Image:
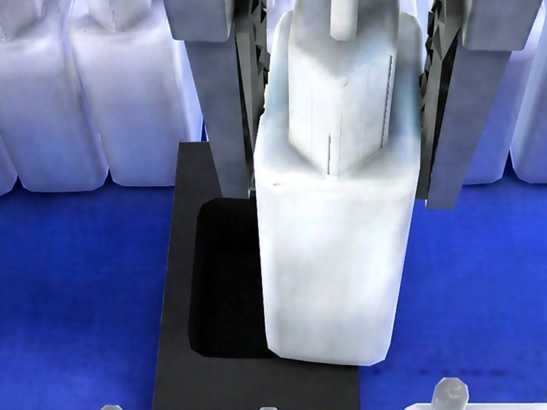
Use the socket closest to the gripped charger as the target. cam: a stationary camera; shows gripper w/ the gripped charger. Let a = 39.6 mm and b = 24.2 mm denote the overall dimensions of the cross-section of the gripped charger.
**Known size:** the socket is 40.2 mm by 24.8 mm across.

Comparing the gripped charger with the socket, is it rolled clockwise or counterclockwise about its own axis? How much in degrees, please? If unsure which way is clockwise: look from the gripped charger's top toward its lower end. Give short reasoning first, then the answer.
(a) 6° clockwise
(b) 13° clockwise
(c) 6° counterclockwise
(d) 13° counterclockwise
Across its lower end, its midline runs from (274, 275) to (392, 284)
Matched to the socket, that would run from (273, 279) to (392, 280)
So it's rolled about 6° clockwise
So: a
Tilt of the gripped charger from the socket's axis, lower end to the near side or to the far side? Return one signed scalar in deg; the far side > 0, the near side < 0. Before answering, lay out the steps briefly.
If it were straight, the gripped charger would be seen about 32° from end-on
It's seen about 33° from end-on
Its top leans 33 - 32 = 1° to the far side, so its lower end points to the near side
So: -1
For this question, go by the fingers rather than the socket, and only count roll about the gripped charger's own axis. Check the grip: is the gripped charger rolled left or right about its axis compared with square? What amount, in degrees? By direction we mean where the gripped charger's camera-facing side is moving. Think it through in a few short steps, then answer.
Across its lower end, its midline runs from (274, 275) to (392, 284)
Square in the fingers, that would run from (274, 275) to (392, 283)
So it's rolled about 1° left
So: Left, 1°
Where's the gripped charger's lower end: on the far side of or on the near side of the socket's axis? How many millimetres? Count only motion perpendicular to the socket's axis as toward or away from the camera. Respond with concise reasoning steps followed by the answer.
Lower end at (332, 279), socket at (251, 272)
Gap along the axis ≈ 0.8 mm
Pushed straight in, it lands at (332, 282)
Its miss has a component of 13.6 px to the near side
Scale that way ≈ 4.06 px/mm
Offset = 13.6 / 4.06 = 3.3 mm
So: Near side, 3.3 mm
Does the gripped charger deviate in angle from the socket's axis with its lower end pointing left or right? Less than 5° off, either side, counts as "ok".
ok
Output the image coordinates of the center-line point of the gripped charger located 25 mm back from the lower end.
(336, 204)
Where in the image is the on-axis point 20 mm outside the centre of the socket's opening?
(244, 215)
